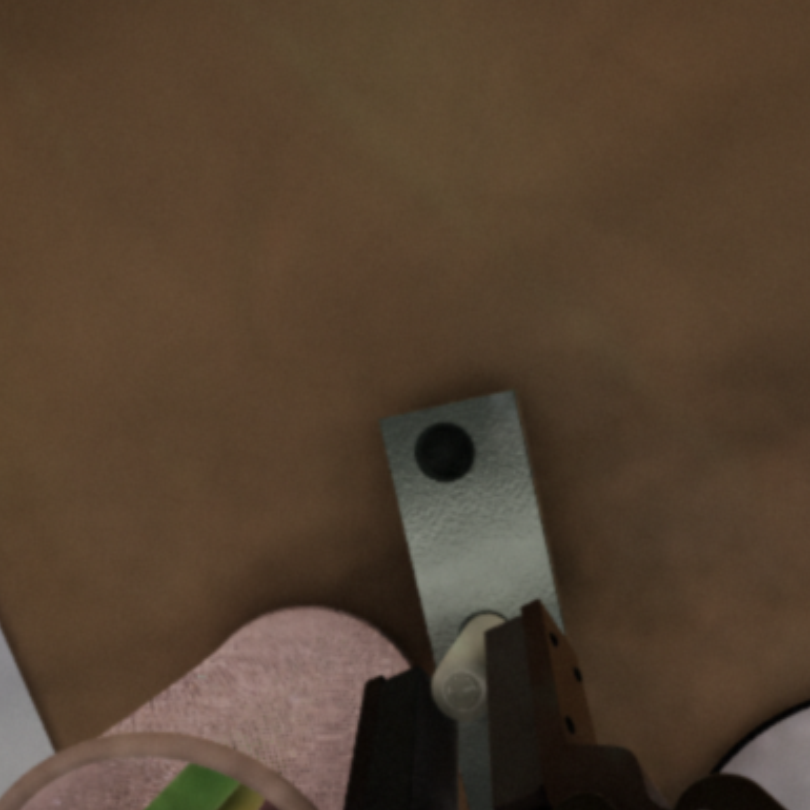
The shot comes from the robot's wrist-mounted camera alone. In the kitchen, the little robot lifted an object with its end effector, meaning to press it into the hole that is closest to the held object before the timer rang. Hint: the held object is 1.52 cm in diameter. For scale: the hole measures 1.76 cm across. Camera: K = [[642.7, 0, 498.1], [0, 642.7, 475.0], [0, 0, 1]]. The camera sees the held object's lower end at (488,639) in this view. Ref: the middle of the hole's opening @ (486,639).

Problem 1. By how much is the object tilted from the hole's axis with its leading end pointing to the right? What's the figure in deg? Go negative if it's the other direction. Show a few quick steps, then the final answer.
Leading end at (488,639)
30 mm back along its center line: (469,677)
If it were straight, that would be at (480,684)
The difference has a component of 12.0 px to the left
At about 4.18 px/mm, that's 12.0 / 4.18 = 2.9 mm
Its rear end leans asin(2.9 / 30) = 6° that way, so its leading end points to the right
Answer: 6
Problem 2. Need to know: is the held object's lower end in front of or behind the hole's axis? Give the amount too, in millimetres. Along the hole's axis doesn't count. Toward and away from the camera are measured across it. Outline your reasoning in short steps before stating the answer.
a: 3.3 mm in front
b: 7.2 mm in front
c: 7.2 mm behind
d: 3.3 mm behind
Leading end at (488,639), hole at (486,639)
Gap along the axis ≈ 8.8 mm
Pushed straight in, it lands at (490,629)
Its miss has a component of 10.5 px toward the viewer
Scale that way ≈ 3.23 px/mm
Offset = 10.5 / 3.23 = 3.3 mm
Answer: a
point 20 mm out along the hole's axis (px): (480,665)
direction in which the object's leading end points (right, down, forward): [0.14, -0.04, 0.99]
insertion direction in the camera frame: [0.06, -0.10, 0.99]
